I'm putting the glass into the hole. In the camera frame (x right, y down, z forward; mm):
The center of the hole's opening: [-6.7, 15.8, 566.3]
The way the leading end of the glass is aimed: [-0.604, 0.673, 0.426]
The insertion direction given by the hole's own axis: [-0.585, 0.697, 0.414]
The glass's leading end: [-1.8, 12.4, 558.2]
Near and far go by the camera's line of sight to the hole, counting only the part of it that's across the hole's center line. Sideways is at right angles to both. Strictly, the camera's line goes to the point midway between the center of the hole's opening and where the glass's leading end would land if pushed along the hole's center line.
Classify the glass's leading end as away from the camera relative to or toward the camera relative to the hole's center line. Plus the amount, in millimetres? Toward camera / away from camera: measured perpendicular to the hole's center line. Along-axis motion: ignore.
Toward, 5.0 mm
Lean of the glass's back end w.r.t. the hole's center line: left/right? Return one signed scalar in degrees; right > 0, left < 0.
2
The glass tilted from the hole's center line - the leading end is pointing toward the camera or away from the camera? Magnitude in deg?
Away, 1°
